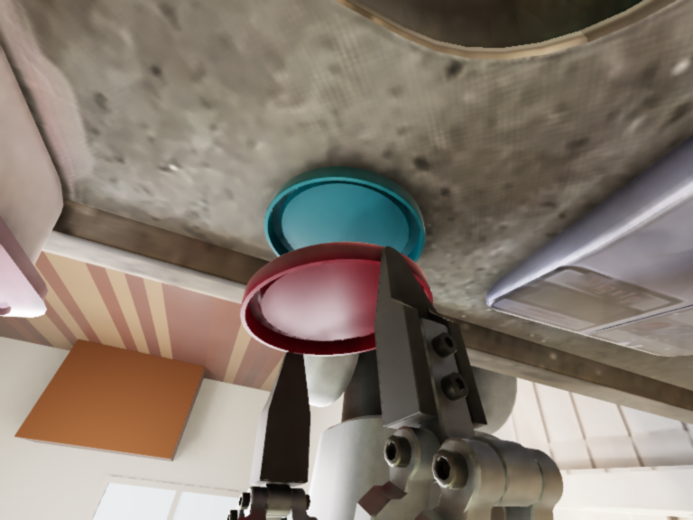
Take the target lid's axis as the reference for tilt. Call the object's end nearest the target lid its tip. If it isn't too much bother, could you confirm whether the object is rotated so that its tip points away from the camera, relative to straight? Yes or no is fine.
Yes
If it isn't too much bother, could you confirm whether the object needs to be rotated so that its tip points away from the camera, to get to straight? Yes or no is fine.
No
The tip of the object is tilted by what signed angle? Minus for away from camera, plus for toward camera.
-2°
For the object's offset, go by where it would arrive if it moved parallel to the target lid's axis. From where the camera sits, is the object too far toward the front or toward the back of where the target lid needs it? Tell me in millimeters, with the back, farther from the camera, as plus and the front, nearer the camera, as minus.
+1.5 mm
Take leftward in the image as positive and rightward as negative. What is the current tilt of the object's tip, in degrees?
11°
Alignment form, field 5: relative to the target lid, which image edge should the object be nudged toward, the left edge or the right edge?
Left edge
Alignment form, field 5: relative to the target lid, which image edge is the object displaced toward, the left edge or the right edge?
Right edge
